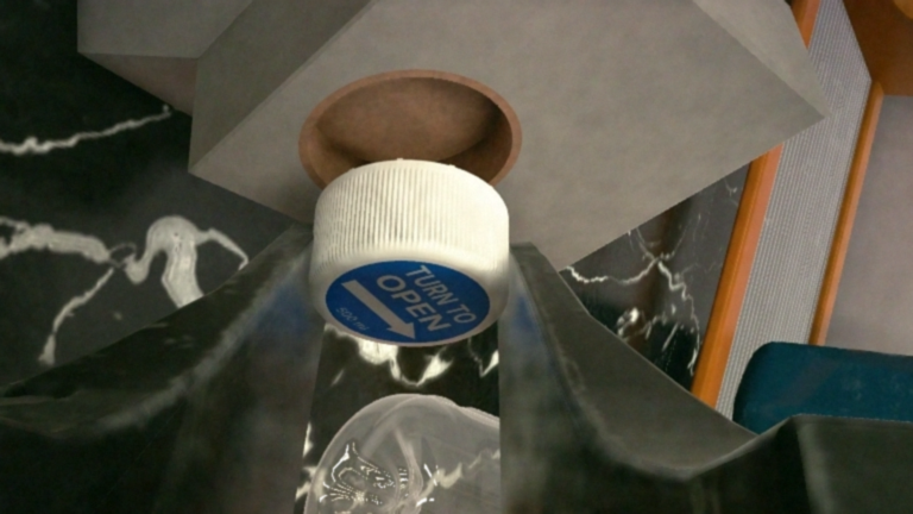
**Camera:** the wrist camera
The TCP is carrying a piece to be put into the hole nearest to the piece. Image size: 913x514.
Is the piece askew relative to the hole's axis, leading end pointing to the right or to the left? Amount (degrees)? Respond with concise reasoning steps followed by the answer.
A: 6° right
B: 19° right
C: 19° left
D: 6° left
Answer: Leading end at x=412, y=218
10 mm back along its center line: x=409, y=272
If it were straight, that would be at x=416, y=271
The difference has a component of 6.5 px to the left
At about 6.57 px/mm, that's 6.5 / 6.57 = 1.0 mm
Its rear end leans asin(1.0 / 10) = 6° that way, so its leading end points to the right
So: A

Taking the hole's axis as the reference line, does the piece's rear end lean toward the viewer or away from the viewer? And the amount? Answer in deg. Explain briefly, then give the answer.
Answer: If it were straight, the piece would be seen about 54° from end-on
It's seen about 55° from end-on
Its rear end leans 55 - 54 = 1° away from the viewer, so its leading end points toward the viewer
So: Away, 1°

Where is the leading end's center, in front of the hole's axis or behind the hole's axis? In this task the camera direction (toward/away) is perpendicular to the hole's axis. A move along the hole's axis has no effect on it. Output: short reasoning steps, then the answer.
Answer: Leading end at x=412, y=218, hole at x=411, y=149
Gap along the axis ≈ 6.4 mm
Pushed straight in, it lands at x=410, y=186
Its miss has a component of 37.1 px away from the viewer
Scale that way ≈ 3.98 px/mm
Offset = 37.1 / 3.98 = 9.3 mm
So: Behind
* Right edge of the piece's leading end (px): x=508, y=219
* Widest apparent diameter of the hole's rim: 204 px
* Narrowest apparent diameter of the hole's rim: 132 px
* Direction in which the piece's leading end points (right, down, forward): [0.02, -0.84, 0.54]
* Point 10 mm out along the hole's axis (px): x=415, y=201
